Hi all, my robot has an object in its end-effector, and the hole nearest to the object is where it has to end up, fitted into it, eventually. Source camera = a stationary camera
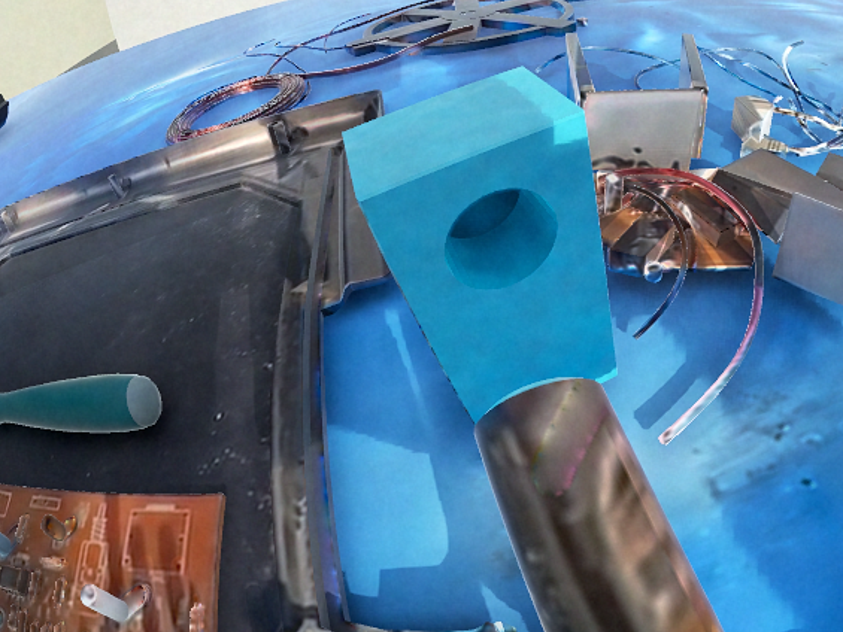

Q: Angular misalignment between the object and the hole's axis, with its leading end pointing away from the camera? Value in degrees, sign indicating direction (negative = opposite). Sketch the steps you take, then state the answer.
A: If it were straight, the object would be seen about 58° from end-on
It's seen about 68° from end-on
Its tail end leans 68 - 58 = 10° away from the camera, so its leading end points towards the camera
Answer: -10

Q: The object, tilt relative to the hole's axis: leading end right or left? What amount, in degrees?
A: right, 8°

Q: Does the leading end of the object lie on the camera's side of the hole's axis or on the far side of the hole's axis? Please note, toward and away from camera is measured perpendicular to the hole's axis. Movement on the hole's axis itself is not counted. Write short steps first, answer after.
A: Leading end at (536, 404), hole at (502, 241)
Gap along the axis ≈ 29.0 mm
Pushed straight in, it lands at (464, 270)
Its miss has a component of 5.4 px away from the camera
Scale that way ≈ 4.59 px/mm
Offset = 5.4 / 4.59 = 1.2 mm
Answer: far side
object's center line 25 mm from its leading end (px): (613, 588)
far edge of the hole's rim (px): (522, 279)
